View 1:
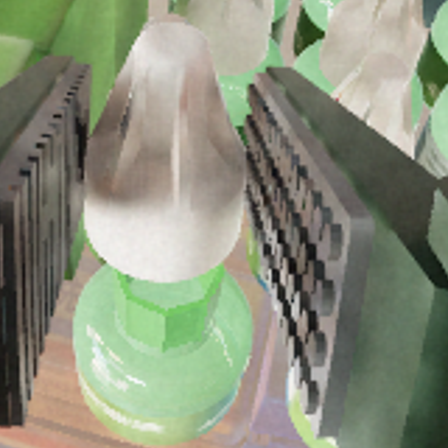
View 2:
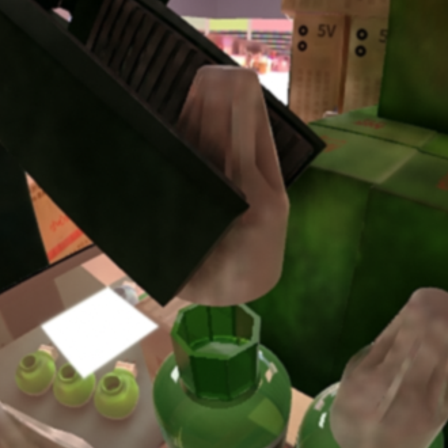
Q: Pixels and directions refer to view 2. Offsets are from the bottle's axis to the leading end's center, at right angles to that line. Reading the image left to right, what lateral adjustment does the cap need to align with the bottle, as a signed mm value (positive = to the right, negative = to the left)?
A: -1.2 mm
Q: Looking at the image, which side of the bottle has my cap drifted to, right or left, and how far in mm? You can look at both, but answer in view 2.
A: Right, 1.2 mm
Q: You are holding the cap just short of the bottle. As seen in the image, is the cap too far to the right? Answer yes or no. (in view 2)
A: Yes
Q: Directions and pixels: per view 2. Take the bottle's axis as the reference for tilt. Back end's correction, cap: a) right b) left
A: b
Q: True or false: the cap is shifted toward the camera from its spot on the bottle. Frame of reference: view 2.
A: False
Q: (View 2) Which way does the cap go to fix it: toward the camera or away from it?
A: Toward the camera, 1.6 mm.
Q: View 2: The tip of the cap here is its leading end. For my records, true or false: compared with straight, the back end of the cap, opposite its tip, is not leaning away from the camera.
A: True
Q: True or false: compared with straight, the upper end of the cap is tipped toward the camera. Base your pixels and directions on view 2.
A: True
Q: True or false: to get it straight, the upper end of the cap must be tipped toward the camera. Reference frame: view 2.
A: False
